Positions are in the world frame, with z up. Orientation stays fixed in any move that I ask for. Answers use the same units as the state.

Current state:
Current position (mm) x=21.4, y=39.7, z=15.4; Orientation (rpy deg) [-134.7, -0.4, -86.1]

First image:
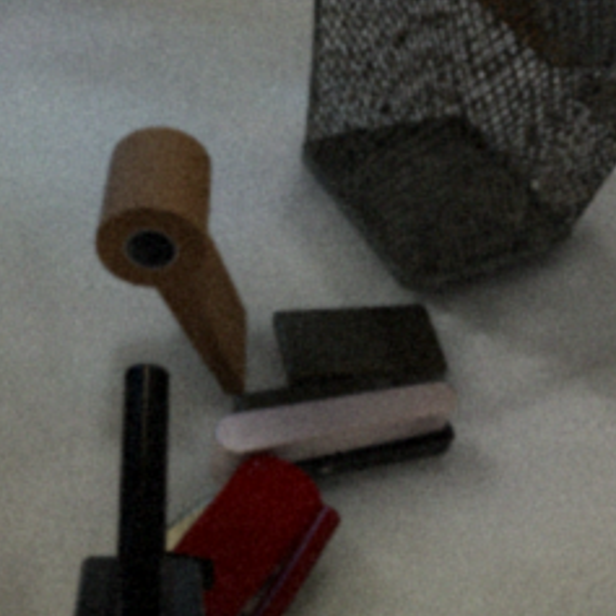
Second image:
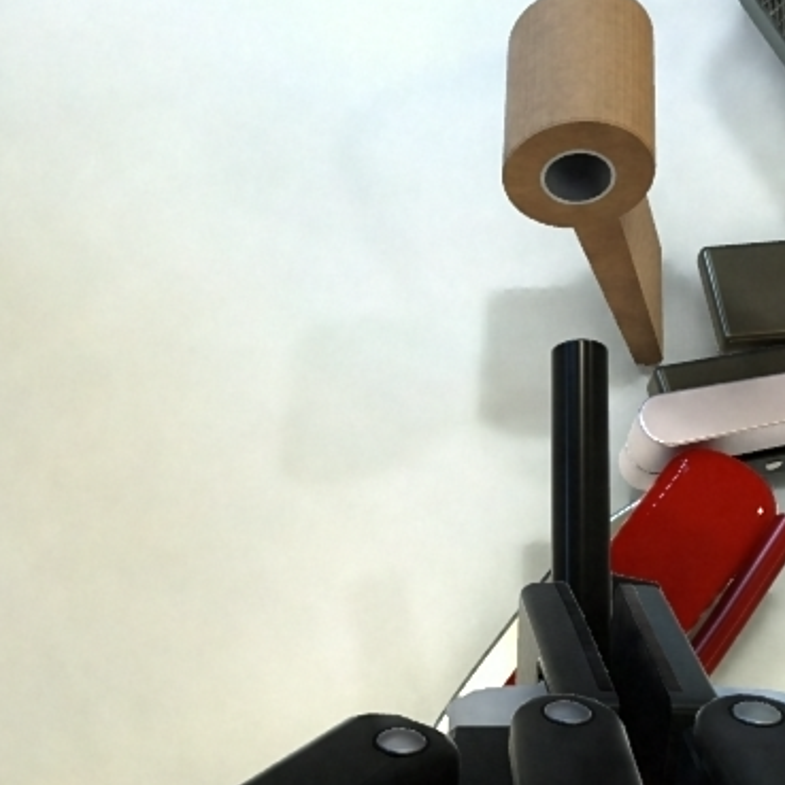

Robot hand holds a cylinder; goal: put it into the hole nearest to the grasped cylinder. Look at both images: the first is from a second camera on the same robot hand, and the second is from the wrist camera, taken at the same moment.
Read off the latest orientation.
[-134.7, -0.4, -86.1]

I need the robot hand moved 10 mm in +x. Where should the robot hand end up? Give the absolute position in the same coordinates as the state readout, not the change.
x=31.4, y=39.7, z=15.4
